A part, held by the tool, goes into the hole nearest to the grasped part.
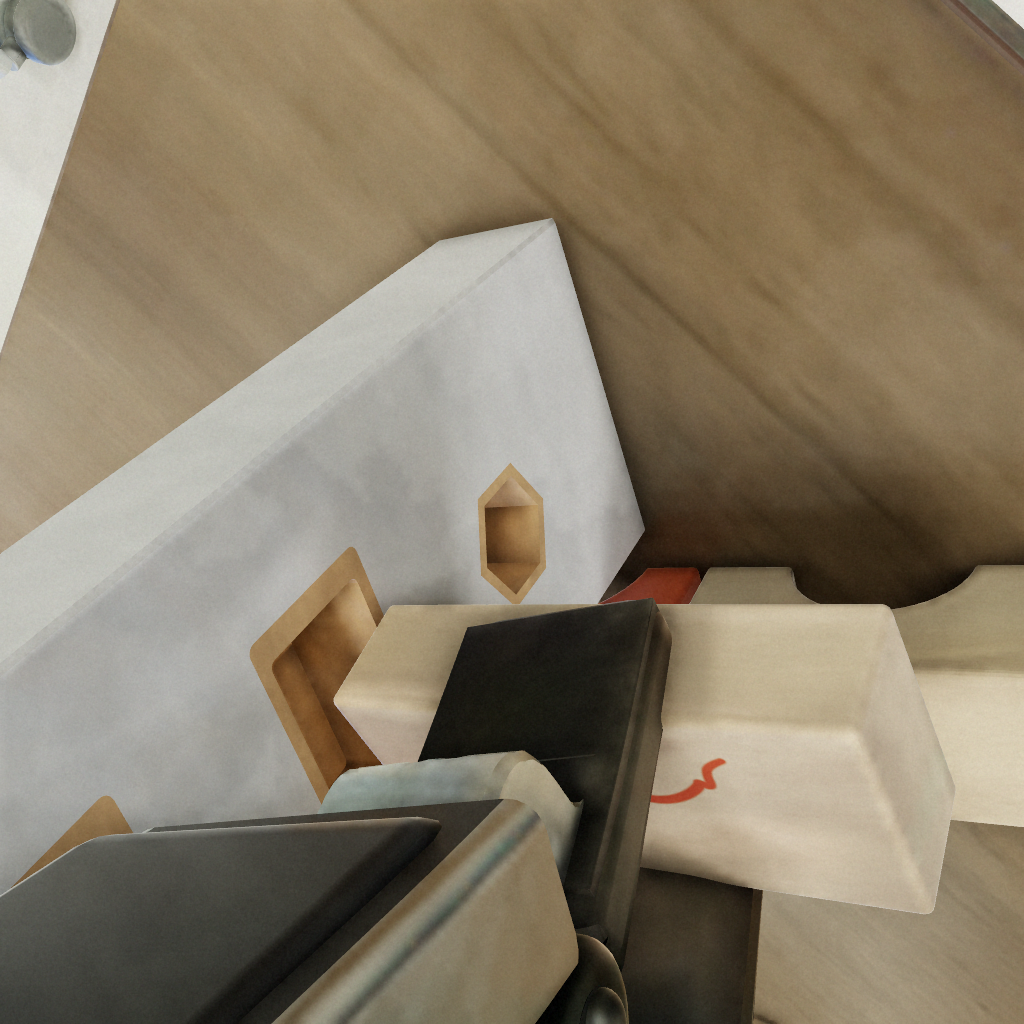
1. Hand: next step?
Tilt the part's back end 3.8° to the far side, pivoting on its leading end. Turn it 12.3° clockwise, as seen from its back end. Move the part 6 mm to the near side. Then push it straight in.
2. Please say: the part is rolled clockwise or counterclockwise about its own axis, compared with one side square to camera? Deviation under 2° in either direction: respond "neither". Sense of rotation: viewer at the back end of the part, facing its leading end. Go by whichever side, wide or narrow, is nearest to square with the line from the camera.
Clockwise
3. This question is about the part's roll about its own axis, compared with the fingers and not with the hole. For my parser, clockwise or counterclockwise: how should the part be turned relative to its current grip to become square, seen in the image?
clockwise
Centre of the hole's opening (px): (361, 723)
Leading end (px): (416, 726)
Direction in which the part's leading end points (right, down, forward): [-0.82, 0.05, 0.57]
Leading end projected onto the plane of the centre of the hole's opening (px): (394, 724)
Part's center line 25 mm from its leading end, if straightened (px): (597, 738)
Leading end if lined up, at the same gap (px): (384, 725)
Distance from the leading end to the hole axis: 6 mm
